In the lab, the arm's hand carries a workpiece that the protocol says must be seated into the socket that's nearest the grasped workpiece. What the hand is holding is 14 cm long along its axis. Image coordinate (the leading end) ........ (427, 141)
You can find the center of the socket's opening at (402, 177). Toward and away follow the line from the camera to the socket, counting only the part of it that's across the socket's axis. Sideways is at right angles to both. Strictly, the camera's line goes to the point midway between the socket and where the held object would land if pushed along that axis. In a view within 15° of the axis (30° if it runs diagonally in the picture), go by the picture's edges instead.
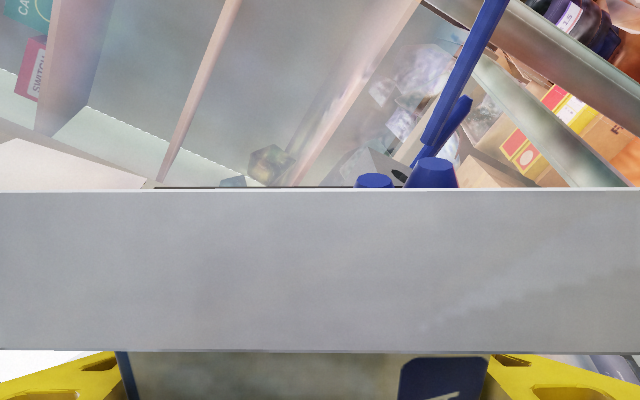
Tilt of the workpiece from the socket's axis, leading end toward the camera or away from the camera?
Away
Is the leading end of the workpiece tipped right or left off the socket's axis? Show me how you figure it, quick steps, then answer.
Leading end at (427, 141)
50 mm back along its center line: (473, 47)
If it were straight, that would be at (490, 51)
The difference has a component of 16.1 px left
At about 2.26 px/mm, that's 16.1 / 2.26 = 7.1 mm
Its rear end leans asin(7.1 / 50) = 8° that way, so its leading end points right
Answer: Right
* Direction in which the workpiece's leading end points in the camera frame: [-0.25, 0.73, 0.64]
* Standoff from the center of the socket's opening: 21.7 mm
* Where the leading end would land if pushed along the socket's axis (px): (403, 175)
